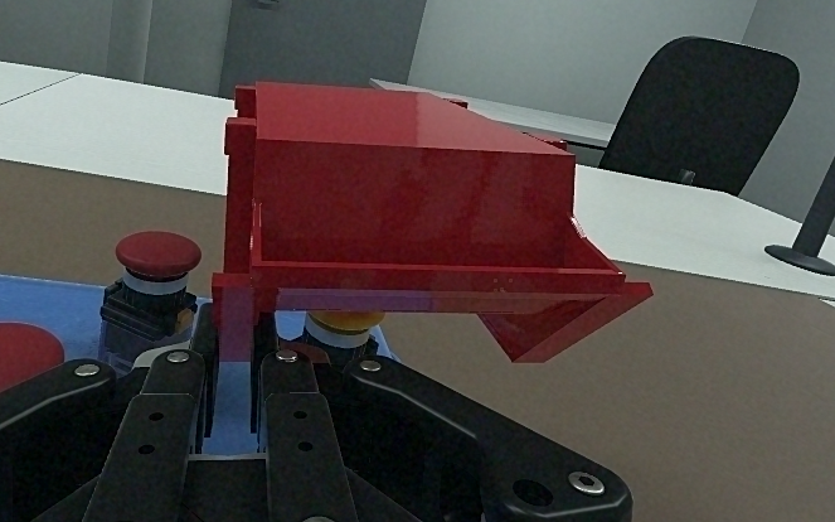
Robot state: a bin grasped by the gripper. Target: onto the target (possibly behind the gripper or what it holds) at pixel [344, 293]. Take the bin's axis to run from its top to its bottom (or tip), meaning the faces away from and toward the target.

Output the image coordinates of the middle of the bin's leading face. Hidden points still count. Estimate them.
[350, 269]

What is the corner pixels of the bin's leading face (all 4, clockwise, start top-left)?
[233, 211], [423, 218], [545, 365], [216, 364]

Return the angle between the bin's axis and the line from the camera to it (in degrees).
65.1°

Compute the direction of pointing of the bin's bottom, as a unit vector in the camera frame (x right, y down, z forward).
[-0.08, 0.97, 0.24]

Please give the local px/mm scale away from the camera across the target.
1.0

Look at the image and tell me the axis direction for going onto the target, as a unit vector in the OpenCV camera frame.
[-0.19, 0.95, 0.25]

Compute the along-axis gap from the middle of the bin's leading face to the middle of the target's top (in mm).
11 mm

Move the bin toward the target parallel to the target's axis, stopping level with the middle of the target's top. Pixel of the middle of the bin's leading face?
[345, 291]

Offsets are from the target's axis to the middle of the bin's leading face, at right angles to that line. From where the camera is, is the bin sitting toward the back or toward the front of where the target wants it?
back

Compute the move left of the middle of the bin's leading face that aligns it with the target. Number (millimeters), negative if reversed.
0

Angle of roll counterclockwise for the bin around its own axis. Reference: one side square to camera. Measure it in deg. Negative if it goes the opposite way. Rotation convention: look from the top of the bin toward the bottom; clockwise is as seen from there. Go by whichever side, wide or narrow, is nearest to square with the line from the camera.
12.1

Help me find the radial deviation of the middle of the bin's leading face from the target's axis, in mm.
2 mm
